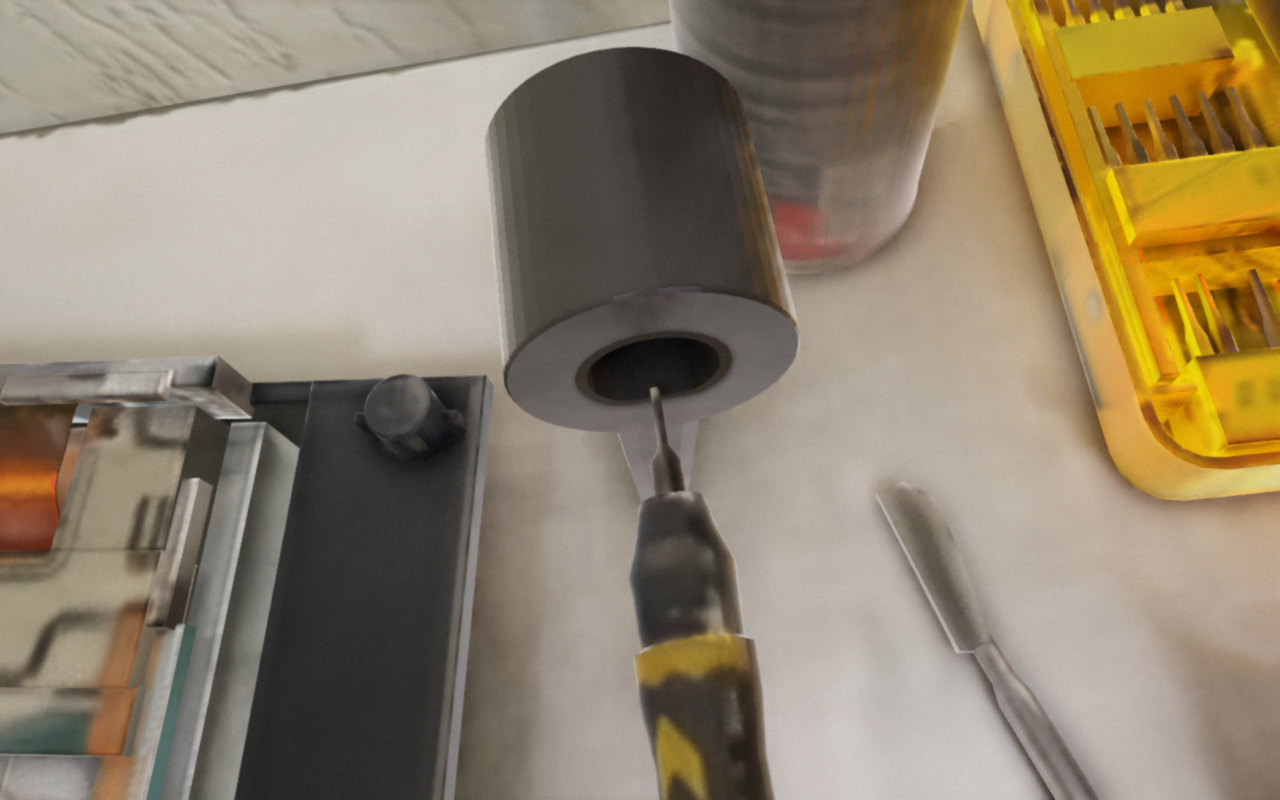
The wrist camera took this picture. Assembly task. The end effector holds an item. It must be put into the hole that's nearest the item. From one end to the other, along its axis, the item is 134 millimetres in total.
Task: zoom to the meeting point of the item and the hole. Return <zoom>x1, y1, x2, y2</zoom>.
<zoom>380, 230, 950, 800</zoom>
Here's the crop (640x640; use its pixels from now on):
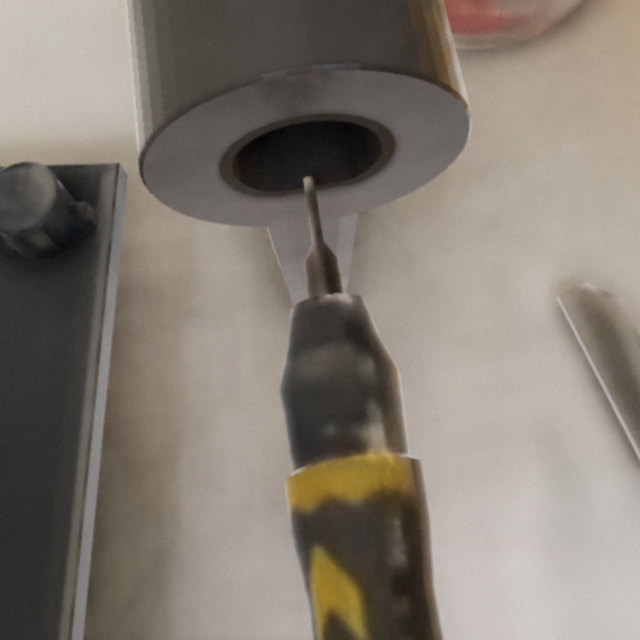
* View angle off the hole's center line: 64°
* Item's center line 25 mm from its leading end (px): (337, 375)
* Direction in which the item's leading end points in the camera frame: [-0.13, -0.90, 0.42]
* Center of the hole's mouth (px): (307, 159)
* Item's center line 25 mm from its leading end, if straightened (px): (340, 374)
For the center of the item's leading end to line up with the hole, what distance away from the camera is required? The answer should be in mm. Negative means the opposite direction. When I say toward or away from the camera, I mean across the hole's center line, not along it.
-2.3
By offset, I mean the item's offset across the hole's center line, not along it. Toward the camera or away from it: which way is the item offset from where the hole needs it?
Away
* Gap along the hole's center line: 1.5 mm
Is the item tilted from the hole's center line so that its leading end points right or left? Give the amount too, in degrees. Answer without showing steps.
1° right
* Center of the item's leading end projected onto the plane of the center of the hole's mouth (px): (306, 167)
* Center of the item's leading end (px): (308, 178)
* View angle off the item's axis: 65°
